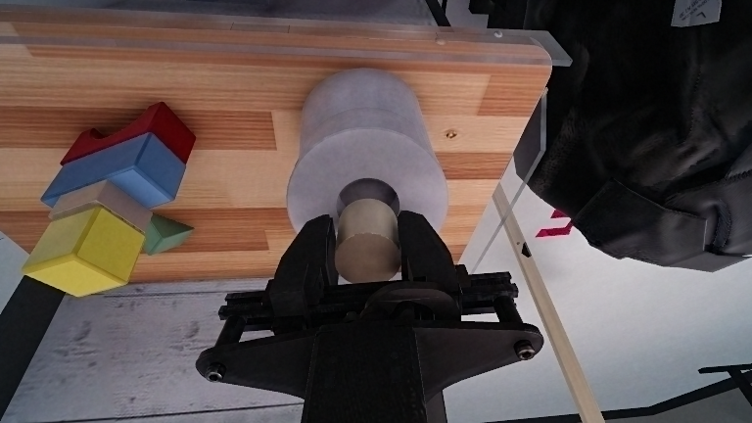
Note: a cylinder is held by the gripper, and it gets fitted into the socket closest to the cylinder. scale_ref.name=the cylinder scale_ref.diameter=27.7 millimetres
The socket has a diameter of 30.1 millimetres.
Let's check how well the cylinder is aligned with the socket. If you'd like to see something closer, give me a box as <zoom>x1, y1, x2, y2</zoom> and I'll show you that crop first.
<zoom>260, 130, 420, 290</zoom>
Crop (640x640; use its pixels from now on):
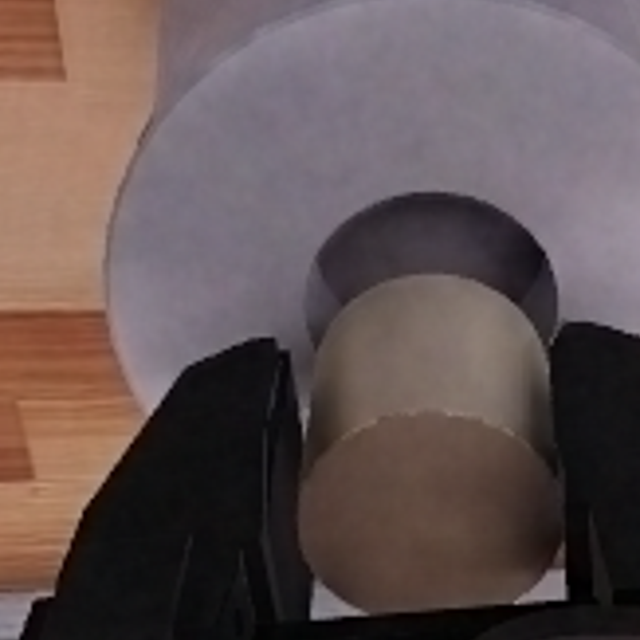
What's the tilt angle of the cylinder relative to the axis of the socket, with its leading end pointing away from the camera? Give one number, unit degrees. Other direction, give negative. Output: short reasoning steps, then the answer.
If it were straight, the cylinder would be seen about 32° from end-on
It's seen about 31° from end-on
Its back end leans 32 - 31 = 1° towards the camera, so its leading end points away from the camera
=> 1
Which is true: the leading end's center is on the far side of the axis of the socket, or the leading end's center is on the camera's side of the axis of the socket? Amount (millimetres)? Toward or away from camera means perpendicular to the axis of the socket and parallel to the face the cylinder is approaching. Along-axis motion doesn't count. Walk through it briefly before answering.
Leading end at [431, 374], socket at [431, 307]
Gap along the axis ≈ 2.0 mm
Pushed straight in, it lands at [431, 365]
Its miss has a component of 57.9 px away from the camera
Scale that way ≈ 7.21 px/mm
Offset = 57.9 / 7.21 = 8.0 mm
=> far side, 8.0 mm
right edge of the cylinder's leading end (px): [547, 373]
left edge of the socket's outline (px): [303, 309]
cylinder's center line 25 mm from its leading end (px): [430, 498]
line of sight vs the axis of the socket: 29°
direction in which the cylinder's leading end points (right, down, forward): [-0.02, -0.49, 0.87]
